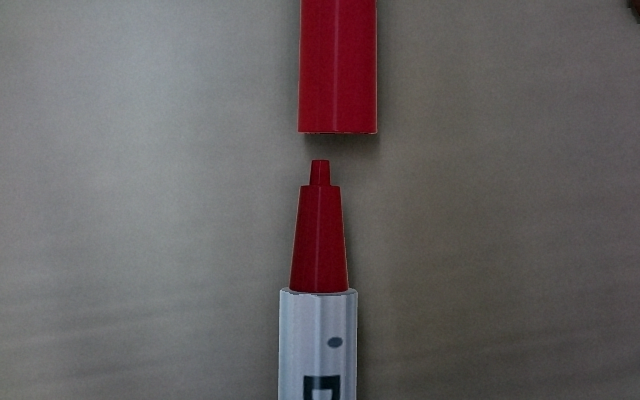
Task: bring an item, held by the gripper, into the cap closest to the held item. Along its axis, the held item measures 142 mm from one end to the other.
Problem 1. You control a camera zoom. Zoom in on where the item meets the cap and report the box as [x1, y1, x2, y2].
[170, 60, 430, 320]
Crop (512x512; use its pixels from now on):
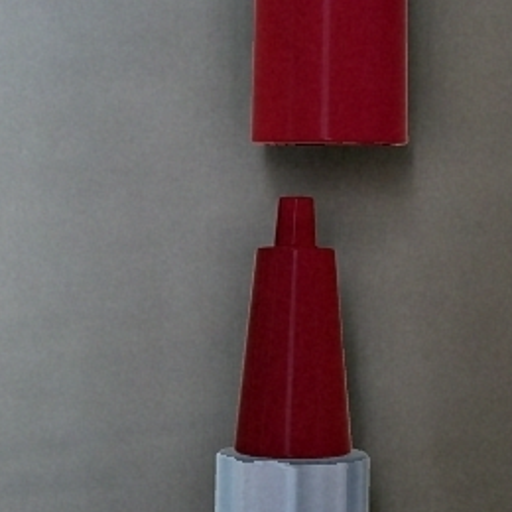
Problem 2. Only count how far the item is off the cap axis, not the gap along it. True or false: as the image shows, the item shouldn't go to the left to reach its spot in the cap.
True
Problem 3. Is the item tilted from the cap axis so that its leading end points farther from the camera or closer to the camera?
Farther
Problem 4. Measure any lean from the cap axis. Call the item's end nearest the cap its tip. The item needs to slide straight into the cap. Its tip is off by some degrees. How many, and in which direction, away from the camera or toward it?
6 degrees, away from the camera.
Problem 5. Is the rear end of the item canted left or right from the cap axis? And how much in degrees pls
0°
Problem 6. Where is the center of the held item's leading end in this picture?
(296, 197)
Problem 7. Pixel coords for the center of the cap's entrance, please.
(329, 144)
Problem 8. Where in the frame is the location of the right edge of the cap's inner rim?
(396, 144)
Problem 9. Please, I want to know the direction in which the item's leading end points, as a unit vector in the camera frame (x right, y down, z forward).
[0.01, -1.00, 0.02]
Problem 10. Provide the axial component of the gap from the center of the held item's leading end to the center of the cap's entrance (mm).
5.5
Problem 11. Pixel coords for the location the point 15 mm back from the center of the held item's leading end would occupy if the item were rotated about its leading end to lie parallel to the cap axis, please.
(295, 345)
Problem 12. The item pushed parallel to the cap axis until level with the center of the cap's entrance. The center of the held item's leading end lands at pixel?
(296, 142)
